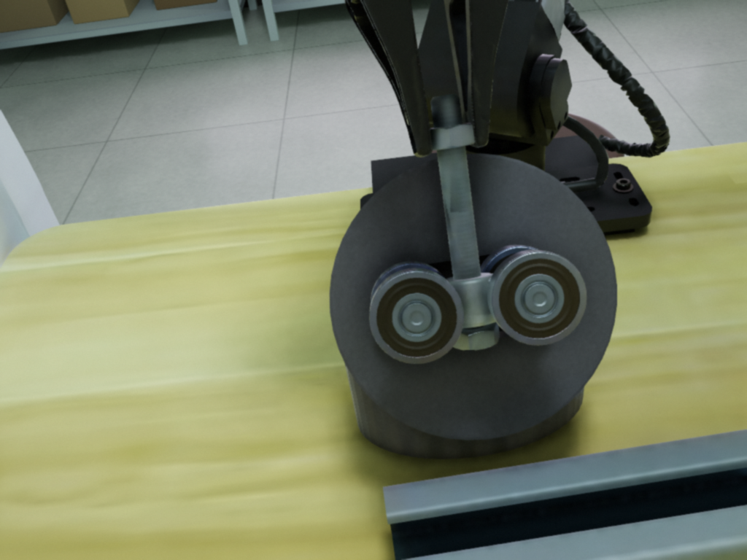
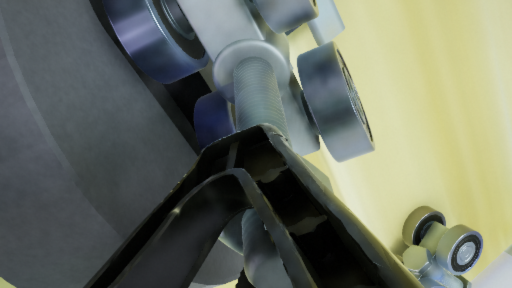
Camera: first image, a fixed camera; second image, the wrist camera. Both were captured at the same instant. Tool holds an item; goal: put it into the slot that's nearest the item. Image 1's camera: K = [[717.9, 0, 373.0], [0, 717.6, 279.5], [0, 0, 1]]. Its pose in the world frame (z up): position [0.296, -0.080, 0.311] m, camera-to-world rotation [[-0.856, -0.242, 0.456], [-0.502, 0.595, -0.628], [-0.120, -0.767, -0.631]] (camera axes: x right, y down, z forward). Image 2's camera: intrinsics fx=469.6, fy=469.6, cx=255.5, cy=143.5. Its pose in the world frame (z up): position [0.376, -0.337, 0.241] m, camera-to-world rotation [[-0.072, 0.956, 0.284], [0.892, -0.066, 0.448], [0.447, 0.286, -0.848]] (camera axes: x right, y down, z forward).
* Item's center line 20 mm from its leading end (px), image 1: (469, 299)
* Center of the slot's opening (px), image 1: (474, 299)
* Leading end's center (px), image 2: (184, 91)
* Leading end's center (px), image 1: (463, 293)
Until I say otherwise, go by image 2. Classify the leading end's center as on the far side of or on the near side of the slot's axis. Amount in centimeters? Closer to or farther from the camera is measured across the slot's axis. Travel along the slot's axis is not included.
Near side, 0.2 cm
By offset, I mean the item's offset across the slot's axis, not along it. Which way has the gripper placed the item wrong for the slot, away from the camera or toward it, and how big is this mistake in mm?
Toward the camera, 2 mm.
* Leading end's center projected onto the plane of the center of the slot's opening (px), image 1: (462, 292)
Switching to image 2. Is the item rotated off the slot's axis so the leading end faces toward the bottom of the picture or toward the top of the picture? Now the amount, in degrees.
Up, 1.1°
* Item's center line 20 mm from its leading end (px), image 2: (242, 66)
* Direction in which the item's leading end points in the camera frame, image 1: [0.01, -0.10, 0.99]
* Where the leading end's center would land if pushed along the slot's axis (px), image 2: (180, 93)
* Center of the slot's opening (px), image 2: (174, 76)
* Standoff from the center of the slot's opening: 0.1 cm
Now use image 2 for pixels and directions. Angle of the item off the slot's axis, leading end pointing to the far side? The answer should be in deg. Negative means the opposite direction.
-1.1
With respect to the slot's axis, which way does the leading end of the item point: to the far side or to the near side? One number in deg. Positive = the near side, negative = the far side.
1.1
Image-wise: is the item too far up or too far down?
Too far down
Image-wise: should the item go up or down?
Up
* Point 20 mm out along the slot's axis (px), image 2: (231, 49)
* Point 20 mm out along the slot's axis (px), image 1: (481, 305)
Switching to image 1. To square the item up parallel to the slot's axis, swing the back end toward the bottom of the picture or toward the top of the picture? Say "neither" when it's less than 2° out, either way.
neither
